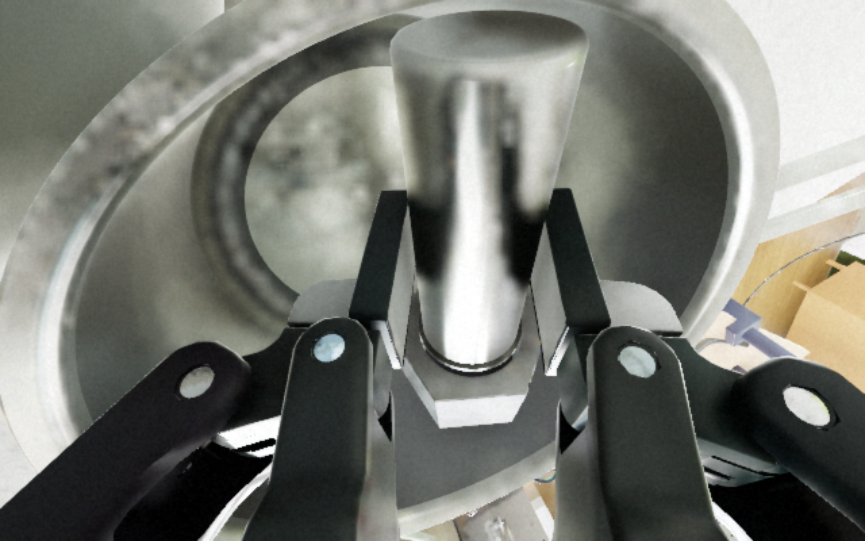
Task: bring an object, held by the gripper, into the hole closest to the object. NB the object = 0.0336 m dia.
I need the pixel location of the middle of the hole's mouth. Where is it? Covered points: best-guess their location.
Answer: [470, 326]

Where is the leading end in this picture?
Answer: [469, 324]

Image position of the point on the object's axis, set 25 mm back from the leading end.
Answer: [472, 274]

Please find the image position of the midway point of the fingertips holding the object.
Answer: [473, 216]

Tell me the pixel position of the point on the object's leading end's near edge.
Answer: [466, 371]

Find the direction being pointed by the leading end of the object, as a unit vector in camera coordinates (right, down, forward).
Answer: [0.05, 0.67, 0.74]

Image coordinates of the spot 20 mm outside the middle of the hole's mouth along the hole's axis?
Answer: [472, 295]

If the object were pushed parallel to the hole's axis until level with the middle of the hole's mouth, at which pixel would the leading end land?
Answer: [469, 329]

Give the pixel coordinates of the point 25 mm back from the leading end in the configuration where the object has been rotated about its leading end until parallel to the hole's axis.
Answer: [472, 281]

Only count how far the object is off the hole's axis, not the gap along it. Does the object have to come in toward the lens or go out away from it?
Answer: out

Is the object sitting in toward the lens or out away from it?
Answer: in

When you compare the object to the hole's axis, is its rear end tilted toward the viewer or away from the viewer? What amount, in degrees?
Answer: 6° away

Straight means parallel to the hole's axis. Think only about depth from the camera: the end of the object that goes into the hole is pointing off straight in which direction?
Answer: Toward the camera

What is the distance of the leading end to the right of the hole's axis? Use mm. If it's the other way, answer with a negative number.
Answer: -0.3
